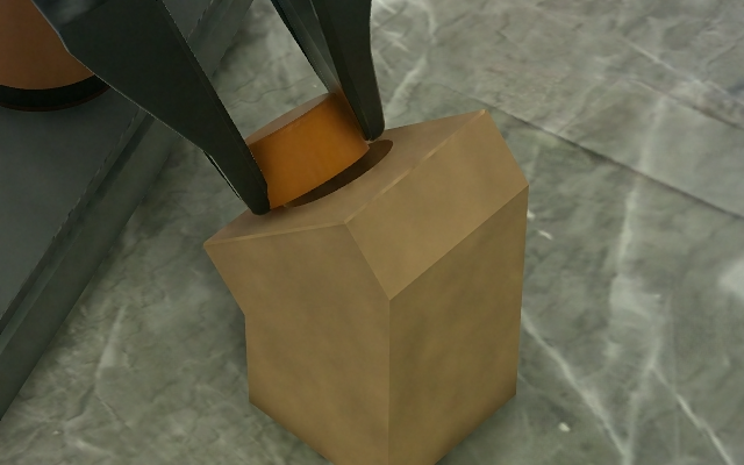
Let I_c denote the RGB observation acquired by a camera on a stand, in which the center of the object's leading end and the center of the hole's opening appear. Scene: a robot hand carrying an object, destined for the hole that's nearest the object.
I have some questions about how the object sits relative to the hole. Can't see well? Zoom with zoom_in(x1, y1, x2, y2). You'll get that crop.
zoom_in(180, 60, 460, 340)
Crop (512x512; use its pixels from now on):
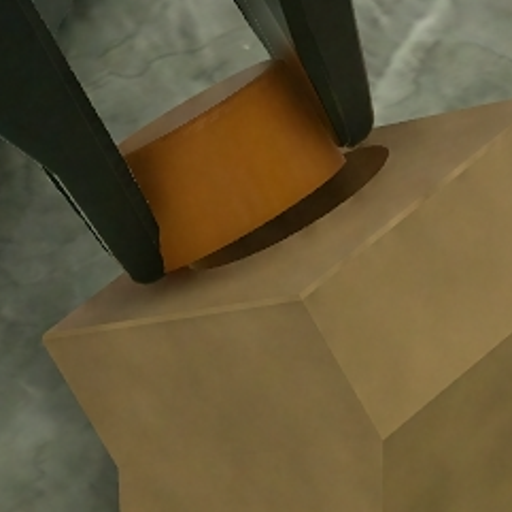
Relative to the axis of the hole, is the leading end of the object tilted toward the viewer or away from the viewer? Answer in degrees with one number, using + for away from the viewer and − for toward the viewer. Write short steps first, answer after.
Leading end at [249, 215]
10 mm back along its center line: [209, 147]
If it were straight, that would be at [210, 148]
The difference has a component of 1.5 px away from the viewer
At about 1.6 px/mm, that's 1.5 / 1.6 = 0.9 mm
Its back end leans asin(0.9 / 10) = 5° that way, so its leading end points toward the viewer
Final answer: -5
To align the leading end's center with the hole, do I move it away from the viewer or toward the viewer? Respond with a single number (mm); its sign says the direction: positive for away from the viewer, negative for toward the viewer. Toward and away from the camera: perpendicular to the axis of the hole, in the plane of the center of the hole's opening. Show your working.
Leading end at [249, 215], hole at [288, 207]
Gap along the axis ≈ 1.6 mm
Pushed straight in, it lands at [255, 226]
Its miss has a component of 0.7 px toward the viewer
Scale that way ≈ 1.75 px/mm
Offset = 0.7 / 1.75 = 0.4 mm
Final answer: 0.4
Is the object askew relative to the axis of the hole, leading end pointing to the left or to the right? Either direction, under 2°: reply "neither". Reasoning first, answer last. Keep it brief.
Leading end at [249, 215]
10 mm back along its center line: [209, 147]
If it were straight, that would be at [210, 148]
The difference has a component of 0.6 px to the left
At about 7.94 px/mm, that's 0.6 / 7.94 = 0.1 mm
Its back end leans asin(0.1 / 10) = 1° that way, so its leading end points to the right
Final answer: neither
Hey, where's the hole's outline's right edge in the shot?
[387, 149]
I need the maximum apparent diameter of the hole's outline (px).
231 px
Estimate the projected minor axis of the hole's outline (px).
51 px
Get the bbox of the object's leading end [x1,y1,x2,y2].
[154, 158, 345, 273]
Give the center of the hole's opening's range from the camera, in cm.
55.5 cm
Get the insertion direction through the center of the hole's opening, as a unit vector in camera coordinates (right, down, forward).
[0.49, 0.84, 0.25]
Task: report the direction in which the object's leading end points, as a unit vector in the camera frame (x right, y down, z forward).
[0.50, 0.85, 0.16]
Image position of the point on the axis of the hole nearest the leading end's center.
[281, 196]
